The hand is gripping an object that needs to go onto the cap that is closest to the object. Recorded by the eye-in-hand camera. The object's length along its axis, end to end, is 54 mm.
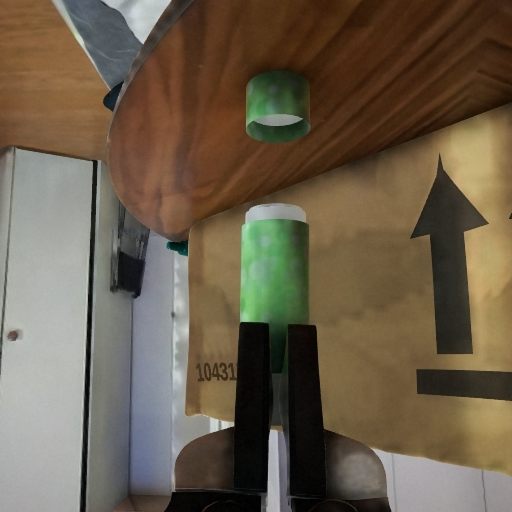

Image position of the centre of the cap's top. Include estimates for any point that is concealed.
(278,113)
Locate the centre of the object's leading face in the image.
(275,210)
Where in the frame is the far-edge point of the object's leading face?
(275,217)
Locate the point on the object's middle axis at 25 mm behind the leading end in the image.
(275,303)
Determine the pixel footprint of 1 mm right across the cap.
3.5
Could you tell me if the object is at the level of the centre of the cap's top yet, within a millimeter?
no
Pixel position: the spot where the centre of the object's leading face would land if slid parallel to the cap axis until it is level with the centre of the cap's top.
(274,110)
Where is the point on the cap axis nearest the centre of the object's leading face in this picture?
(279,212)
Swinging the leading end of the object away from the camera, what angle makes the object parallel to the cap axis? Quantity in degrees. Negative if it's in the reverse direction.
1
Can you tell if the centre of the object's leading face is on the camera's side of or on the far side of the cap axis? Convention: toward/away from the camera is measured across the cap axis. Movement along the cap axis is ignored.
camera's side
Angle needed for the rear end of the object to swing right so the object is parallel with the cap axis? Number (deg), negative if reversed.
0
